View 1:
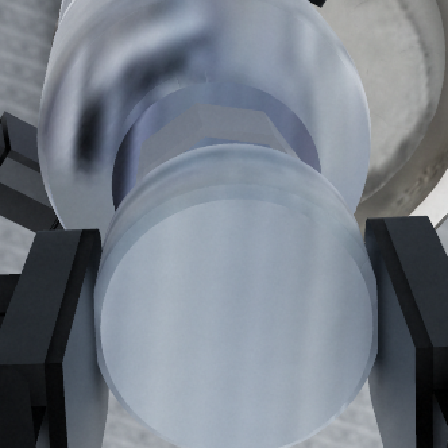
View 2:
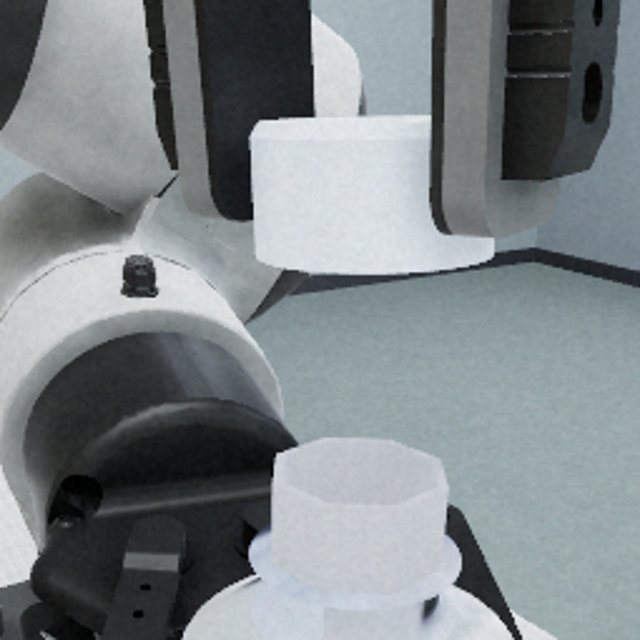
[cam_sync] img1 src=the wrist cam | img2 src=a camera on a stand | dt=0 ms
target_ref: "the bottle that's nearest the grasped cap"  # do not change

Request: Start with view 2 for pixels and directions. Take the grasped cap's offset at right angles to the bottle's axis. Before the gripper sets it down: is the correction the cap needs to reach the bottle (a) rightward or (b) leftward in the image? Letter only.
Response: b
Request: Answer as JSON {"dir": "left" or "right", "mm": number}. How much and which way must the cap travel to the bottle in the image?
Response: {"dir": "left", "mm": 0.6}
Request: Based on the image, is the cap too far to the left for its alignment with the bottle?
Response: No
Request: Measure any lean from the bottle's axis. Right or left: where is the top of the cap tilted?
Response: left
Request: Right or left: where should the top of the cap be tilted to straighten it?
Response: right
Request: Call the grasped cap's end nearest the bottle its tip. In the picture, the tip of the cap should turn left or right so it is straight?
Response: left
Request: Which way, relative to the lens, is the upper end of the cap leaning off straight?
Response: Away from the lens
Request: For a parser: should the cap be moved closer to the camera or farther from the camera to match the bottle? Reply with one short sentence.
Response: It should be moved closer to the camera.
